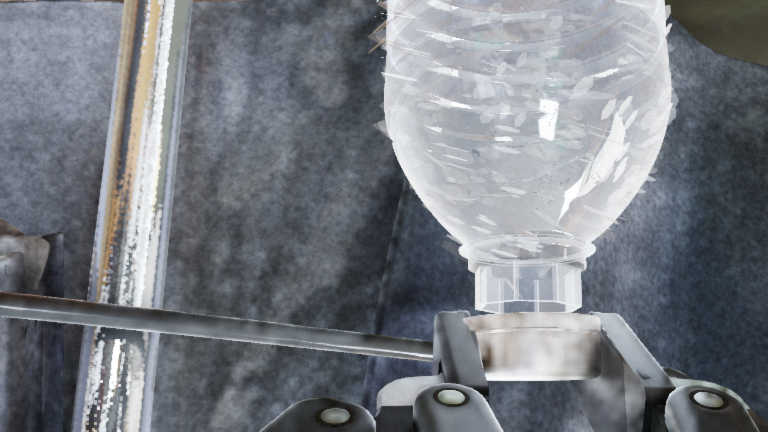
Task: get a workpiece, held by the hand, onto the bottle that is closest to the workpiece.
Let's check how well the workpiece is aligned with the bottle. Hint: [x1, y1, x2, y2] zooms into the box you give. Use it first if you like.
[410, 230, 610, 430]
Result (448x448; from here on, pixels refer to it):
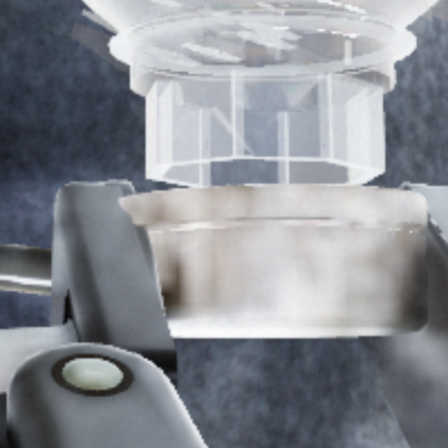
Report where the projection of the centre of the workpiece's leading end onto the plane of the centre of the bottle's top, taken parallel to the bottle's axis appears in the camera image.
[265, 163]
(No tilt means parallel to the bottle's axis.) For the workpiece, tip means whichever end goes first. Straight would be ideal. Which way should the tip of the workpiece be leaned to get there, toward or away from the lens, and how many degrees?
Away from the lens, 2°
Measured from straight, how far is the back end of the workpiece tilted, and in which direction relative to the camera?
2°, away from the camera
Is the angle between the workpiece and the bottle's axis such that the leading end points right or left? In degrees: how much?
left, 1°
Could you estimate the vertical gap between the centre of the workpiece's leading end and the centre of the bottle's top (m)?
0.0035 m
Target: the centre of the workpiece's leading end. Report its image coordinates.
[266, 201]
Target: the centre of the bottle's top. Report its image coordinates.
[262, 174]
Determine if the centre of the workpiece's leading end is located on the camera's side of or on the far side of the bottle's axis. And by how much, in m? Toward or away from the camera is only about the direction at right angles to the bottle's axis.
camera's side, 0.0070 m
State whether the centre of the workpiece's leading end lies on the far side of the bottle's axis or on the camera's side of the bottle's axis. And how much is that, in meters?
camera's side, 0.0070 m
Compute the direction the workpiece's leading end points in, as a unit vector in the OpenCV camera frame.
[0.00, -0.97, 0.24]
